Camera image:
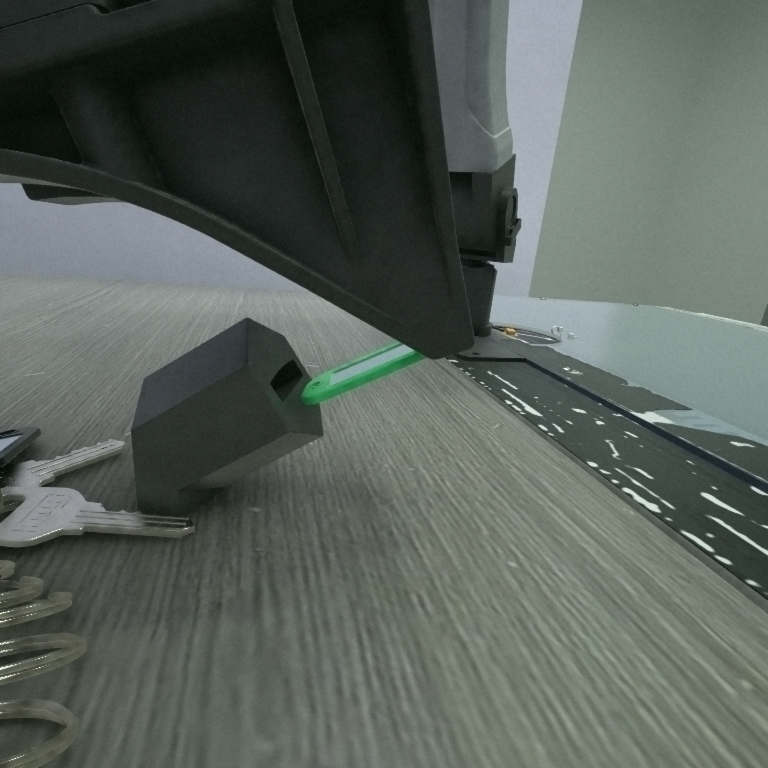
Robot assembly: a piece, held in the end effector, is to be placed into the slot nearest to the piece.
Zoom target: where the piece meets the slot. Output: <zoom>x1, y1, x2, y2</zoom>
<zoom>220, 280, 430, 490</zoom>
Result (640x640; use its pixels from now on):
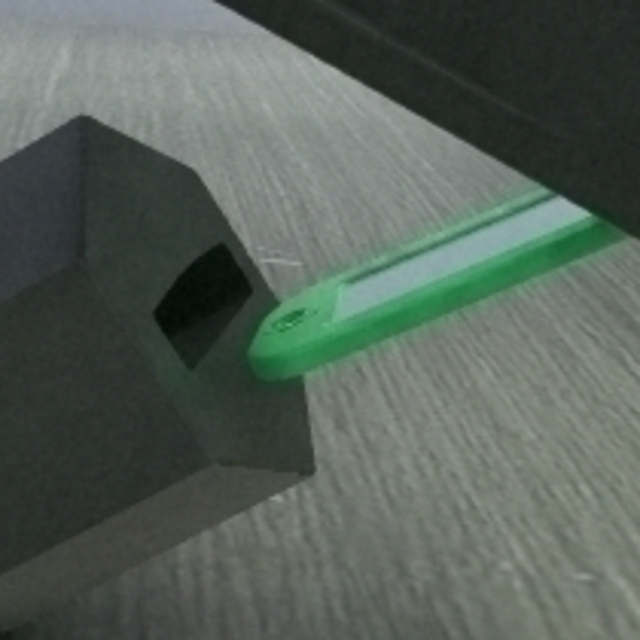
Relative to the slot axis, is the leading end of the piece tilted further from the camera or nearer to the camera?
nearer
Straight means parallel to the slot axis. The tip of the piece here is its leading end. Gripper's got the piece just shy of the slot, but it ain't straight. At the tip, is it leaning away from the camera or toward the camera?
Toward
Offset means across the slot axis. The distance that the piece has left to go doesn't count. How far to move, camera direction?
3.0 mm away from the camera.
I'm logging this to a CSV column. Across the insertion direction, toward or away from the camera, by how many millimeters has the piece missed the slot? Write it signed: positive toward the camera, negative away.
3.0
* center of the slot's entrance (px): (206, 298)
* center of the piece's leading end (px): (257, 347)
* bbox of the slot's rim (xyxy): [155, 241, 251, 371]
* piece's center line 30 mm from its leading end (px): (545, 226)
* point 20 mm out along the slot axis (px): (379, 203)
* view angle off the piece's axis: 74°
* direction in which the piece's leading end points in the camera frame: [-0.92, 0.38, 0.10]
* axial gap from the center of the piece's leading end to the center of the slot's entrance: 3.3 mm
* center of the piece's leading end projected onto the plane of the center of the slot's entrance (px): (229, 362)
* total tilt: 7°
